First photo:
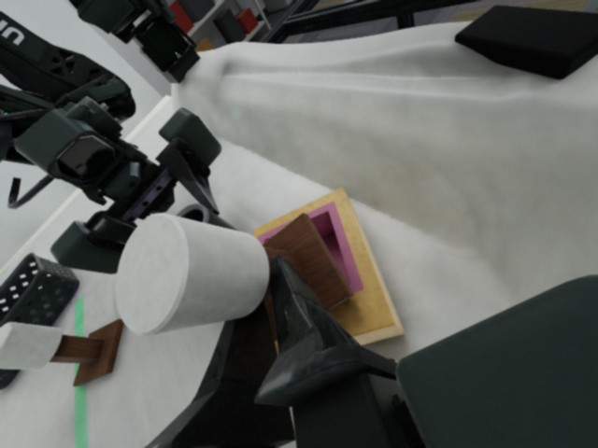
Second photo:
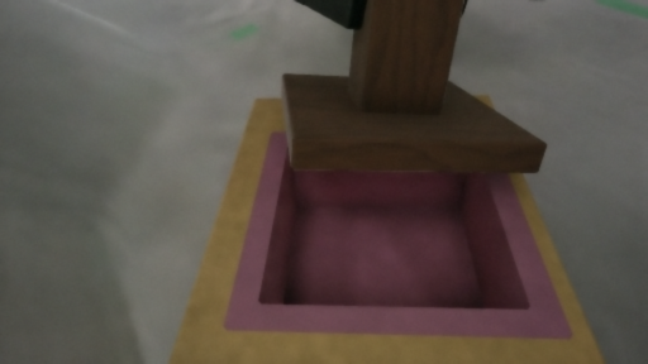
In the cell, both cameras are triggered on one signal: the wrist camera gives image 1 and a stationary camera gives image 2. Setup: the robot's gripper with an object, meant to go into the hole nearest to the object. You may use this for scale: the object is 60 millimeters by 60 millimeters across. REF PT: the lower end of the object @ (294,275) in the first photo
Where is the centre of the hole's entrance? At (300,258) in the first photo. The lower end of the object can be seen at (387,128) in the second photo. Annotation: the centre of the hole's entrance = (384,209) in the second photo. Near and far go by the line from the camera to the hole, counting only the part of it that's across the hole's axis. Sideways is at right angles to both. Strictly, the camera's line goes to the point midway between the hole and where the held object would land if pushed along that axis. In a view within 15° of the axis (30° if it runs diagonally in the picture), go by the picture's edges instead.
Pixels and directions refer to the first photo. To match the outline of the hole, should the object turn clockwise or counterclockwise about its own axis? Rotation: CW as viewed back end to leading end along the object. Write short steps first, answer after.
Across its leading end, its midline runs from (276,239) to (314,318)
Matched to the hole, that would run from (282,235) to (308,321)
So it's rolled about 10° counterclockwise
Answer: clockwise

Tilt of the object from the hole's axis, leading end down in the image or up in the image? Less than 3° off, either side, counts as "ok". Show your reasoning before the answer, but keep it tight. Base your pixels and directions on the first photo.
Leading end at (294,275)
50 mm back along its center line: (242,274)
If it were straight, that would be at (247,245)
The difference has a component of 25.5 px down in the image
At about 2.04 px/mm, that's 25.5 / 2.04 = 12.5 mm
Its back end leans asin(12.5 / 50) = 14° that way, so its leading end points up in the image
Answer: up

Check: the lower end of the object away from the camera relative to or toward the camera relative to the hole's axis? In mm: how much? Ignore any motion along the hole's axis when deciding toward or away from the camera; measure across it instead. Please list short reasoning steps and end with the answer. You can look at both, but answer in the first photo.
The first photo: leading end at (294,275), hole at (300,258)
The second photo: leading end at (387,128), hole at (384,209)
Let g be the gap along the axis, d the offset away from the first photo's camera, and s the offset downward in the first photo
s ≈ 12.7 mm
In the first photo it looks -3.7 mm out along the axis: 0.59 g + 0.81 d - 0.05 s = -3.7
In the second photo it looks 23.6 mm out along the axis: 0.7 g - 0.52 d + 0.5 s = 23.6
Solving: g = 14.2 mm, d = -14.1 mm
Answer: toward, 14.1 mm

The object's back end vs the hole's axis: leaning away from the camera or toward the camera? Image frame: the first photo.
toward
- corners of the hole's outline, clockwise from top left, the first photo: (263,240), (328,210), (350,282), (270,311)
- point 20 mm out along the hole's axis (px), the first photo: (287,247)
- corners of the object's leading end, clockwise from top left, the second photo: (281,96), (446,102), (539,174), (290,171)
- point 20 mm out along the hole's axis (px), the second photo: (388,153)
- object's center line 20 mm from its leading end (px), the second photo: (398,58)
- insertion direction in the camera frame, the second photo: [0.05, 0.74, 0.67]
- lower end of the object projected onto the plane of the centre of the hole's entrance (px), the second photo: (385,165)
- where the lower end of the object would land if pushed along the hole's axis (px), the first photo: (303,281)
